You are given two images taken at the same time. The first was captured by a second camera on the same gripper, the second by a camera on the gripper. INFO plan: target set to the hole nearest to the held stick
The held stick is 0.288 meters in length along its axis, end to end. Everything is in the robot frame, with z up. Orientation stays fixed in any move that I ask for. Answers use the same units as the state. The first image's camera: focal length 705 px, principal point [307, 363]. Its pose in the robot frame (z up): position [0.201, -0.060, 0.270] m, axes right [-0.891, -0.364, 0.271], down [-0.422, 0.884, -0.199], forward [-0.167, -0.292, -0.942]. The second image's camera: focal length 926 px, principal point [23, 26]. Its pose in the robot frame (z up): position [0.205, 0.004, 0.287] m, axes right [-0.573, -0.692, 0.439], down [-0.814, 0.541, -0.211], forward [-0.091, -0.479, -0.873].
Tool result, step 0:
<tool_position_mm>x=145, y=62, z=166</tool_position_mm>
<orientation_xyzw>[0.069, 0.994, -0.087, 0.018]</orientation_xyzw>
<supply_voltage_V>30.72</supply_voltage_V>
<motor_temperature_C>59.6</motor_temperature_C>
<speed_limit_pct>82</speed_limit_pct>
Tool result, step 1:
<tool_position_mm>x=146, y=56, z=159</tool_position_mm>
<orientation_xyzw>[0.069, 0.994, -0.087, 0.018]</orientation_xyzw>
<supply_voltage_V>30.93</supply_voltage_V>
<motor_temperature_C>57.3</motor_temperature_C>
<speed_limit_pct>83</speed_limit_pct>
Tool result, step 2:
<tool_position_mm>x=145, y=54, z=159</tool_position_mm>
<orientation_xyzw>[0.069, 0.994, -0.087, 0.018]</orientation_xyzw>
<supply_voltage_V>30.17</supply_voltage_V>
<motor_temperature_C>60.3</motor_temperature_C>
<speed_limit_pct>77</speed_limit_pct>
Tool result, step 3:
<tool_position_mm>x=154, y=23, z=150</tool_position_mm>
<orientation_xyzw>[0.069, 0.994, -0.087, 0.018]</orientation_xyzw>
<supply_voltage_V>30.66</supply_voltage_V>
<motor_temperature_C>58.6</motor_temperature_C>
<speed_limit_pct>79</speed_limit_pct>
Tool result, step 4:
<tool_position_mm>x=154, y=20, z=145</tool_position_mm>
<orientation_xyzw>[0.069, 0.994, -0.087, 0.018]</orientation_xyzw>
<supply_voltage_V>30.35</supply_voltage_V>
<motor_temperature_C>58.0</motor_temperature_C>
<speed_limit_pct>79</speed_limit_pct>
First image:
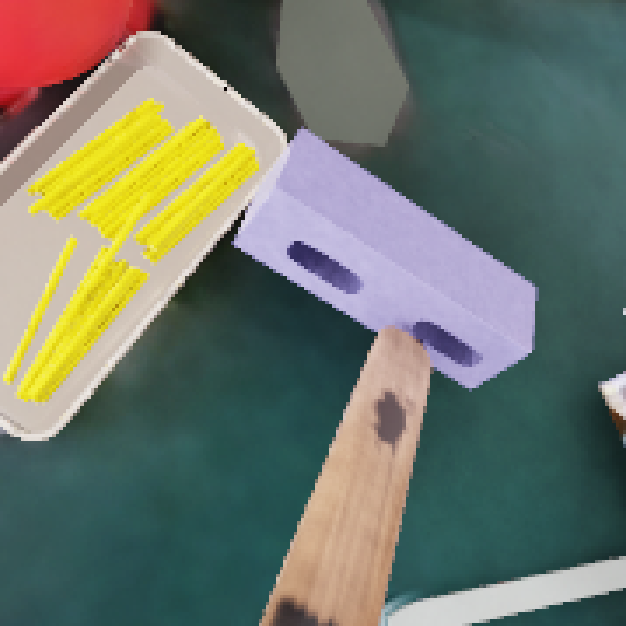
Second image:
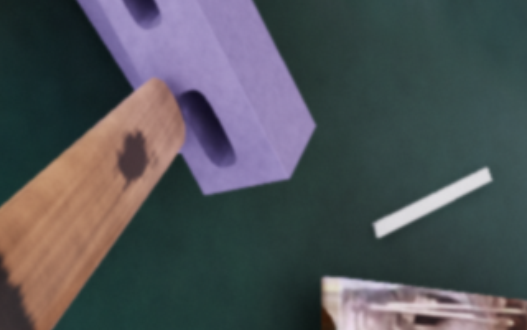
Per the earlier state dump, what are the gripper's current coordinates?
x=154, y=20, z=145
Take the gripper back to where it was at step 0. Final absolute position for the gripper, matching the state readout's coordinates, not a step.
x=145, y=62, z=166
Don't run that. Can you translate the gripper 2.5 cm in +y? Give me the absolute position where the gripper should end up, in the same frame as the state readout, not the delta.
x=154, y=45, z=145
